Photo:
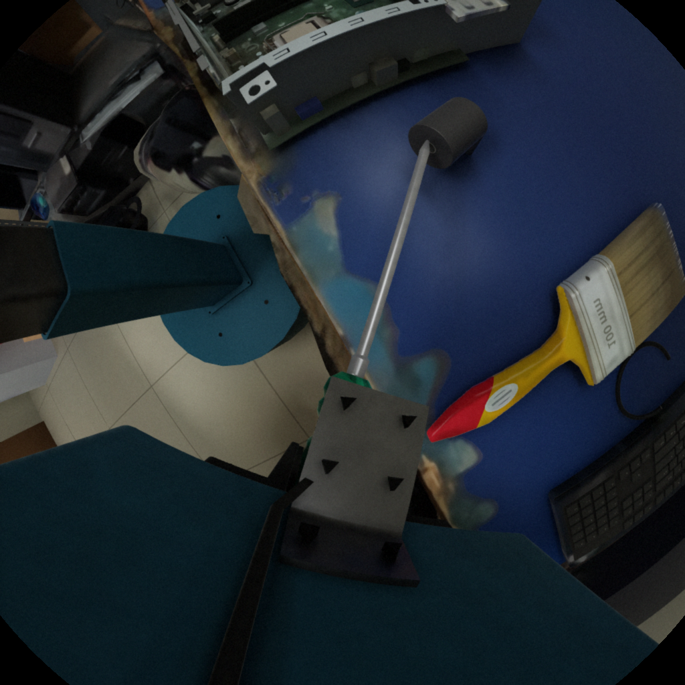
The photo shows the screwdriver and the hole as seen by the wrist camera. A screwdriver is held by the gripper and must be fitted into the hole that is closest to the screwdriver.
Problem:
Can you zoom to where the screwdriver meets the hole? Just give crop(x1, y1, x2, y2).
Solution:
crop(370, 90, 470, 190)
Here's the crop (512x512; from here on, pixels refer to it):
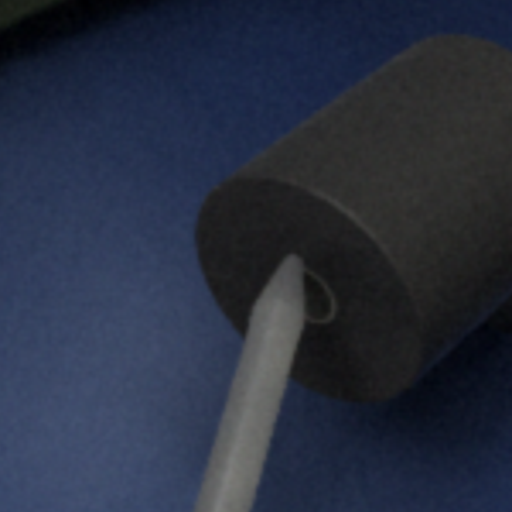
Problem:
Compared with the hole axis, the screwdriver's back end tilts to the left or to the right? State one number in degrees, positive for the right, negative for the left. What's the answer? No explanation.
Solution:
22
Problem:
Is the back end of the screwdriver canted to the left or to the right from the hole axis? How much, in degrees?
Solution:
right, 22°
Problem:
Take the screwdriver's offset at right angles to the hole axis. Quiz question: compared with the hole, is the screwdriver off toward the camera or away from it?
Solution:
Toward it
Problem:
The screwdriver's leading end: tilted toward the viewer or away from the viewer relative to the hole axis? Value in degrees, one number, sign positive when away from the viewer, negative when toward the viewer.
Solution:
10
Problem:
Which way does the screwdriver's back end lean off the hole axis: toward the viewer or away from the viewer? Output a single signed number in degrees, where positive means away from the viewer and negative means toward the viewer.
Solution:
-10
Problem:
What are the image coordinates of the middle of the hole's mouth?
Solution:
(305, 293)
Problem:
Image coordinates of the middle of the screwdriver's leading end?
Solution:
(294, 258)
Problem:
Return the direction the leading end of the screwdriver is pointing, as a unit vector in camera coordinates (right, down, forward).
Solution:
[0.32, -0.94, 0.06]
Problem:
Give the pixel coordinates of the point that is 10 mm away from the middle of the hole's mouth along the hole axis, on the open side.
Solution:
(260, 331)
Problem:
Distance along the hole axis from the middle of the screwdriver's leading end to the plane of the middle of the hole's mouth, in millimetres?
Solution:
2.5 mm
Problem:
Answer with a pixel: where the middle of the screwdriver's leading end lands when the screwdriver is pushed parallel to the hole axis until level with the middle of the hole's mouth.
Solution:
(306, 249)
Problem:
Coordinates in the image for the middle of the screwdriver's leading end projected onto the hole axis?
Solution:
(293, 302)
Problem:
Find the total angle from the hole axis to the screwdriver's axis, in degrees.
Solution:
24°
